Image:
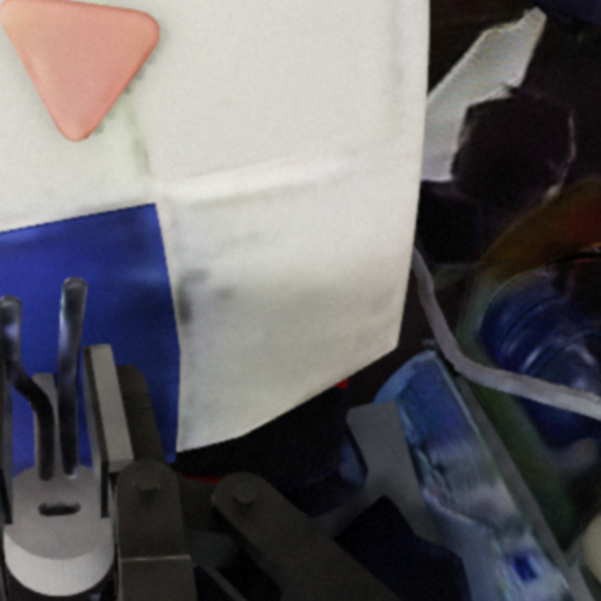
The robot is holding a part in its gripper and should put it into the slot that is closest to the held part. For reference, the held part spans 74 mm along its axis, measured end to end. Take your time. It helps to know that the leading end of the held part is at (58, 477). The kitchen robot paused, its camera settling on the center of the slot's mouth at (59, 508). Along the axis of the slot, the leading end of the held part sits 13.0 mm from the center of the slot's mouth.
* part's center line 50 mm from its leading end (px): (57, 359)
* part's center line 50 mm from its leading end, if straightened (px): (58, 360)
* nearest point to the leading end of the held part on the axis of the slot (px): (59, 485)
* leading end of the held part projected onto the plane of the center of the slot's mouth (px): (58, 500)
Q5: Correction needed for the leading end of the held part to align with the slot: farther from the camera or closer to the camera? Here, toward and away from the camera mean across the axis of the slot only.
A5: closer
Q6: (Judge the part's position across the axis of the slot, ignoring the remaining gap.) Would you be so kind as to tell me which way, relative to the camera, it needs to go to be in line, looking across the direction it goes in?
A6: Toward the camera
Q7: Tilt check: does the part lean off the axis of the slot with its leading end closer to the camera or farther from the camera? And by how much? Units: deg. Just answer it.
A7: 0°
